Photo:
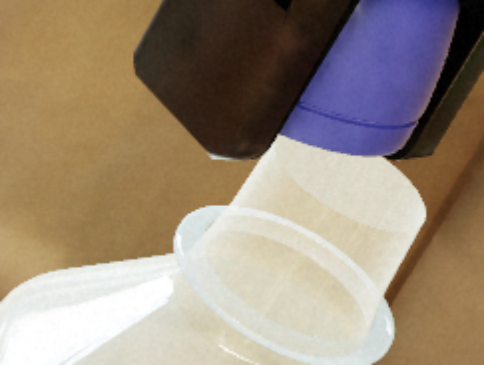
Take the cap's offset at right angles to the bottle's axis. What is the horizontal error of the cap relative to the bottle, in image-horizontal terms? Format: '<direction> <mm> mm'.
left 10 mm
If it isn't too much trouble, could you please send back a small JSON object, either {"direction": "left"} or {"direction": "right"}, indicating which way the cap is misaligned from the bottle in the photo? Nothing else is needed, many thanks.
{"direction": "left"}
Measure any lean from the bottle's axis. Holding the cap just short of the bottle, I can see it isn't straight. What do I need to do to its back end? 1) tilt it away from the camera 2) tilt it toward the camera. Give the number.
2
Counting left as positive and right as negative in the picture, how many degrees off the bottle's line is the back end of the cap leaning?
9°
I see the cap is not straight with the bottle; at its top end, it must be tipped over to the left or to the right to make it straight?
It must be tipped to the right.
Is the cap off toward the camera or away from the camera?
toward the camera
